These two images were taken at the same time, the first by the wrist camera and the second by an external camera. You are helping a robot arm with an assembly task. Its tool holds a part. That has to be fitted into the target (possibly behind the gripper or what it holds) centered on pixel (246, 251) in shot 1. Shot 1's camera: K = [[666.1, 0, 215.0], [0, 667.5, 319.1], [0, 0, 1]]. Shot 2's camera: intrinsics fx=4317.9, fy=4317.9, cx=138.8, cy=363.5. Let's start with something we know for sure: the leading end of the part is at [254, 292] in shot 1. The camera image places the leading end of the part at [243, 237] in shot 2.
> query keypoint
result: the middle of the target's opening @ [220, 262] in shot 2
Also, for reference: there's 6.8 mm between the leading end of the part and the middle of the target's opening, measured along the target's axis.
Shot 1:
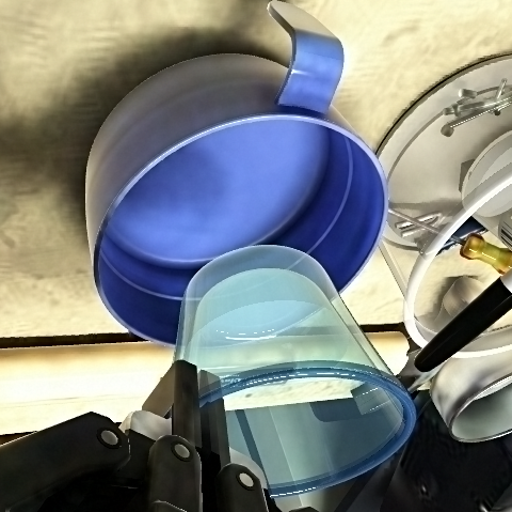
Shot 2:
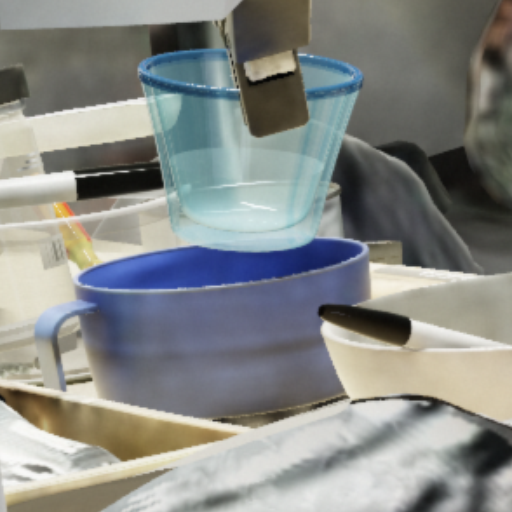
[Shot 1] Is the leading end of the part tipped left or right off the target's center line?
right
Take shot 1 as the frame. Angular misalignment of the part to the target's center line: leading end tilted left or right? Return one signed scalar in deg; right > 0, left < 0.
9
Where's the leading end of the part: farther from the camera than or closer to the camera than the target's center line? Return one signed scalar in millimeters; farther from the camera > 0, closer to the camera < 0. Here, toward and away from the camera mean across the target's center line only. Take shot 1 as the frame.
14.1
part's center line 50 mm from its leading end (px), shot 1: [278, 413]
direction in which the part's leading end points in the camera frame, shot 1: [-0.12, -0.79, 0.61]
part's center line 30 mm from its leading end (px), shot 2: [246, 155]
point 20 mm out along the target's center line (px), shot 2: [214, 207]
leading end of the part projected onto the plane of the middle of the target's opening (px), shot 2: [245, 255]
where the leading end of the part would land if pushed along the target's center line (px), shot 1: [249, 279]
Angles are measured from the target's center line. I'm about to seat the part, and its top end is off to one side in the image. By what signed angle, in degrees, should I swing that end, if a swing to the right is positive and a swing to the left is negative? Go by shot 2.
-8°
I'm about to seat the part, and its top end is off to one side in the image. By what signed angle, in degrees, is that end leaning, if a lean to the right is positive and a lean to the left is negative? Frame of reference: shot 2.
8°
